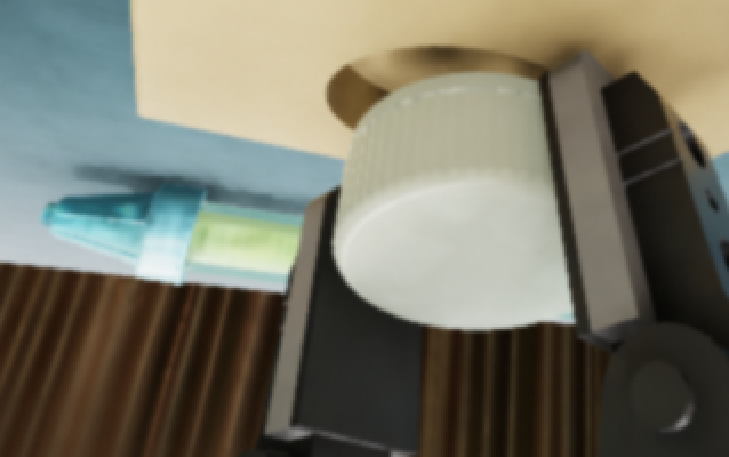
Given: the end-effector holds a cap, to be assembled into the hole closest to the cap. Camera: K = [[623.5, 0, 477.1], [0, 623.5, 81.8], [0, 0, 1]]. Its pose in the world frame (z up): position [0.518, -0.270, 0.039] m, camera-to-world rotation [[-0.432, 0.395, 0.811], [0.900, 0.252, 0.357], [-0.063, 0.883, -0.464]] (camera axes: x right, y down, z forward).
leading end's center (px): (477, 164)
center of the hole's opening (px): (457, 113)
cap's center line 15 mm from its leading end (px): (477, 246)
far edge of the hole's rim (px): (455, 159)
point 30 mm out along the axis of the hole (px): (441, 300)
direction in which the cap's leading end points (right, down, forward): [0.00, -0.69, 0.73]
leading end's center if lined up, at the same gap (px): (453, 162)
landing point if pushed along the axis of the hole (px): (480, 115)

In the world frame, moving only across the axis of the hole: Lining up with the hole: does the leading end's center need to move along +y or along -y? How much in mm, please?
-y, 4 mm

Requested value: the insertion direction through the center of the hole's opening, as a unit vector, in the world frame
[0.00, 0.00, -1.00]

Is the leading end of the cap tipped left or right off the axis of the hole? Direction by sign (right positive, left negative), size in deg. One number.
-3

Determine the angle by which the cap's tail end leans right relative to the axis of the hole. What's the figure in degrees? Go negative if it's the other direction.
3

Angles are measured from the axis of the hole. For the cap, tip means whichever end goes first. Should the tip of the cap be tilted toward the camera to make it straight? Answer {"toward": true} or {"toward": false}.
{"toward": true}

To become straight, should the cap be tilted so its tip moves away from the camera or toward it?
It should be tilted so its tip moves toward the camera.

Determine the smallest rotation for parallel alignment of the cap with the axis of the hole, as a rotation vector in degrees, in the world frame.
[-5, 19, 0]

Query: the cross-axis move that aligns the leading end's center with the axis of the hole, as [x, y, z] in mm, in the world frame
[1.5, -3.6, 0.0]

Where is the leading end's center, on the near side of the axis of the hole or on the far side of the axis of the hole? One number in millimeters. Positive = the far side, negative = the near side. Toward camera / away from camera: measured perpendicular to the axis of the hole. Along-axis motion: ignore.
0
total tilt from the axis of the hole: 19°
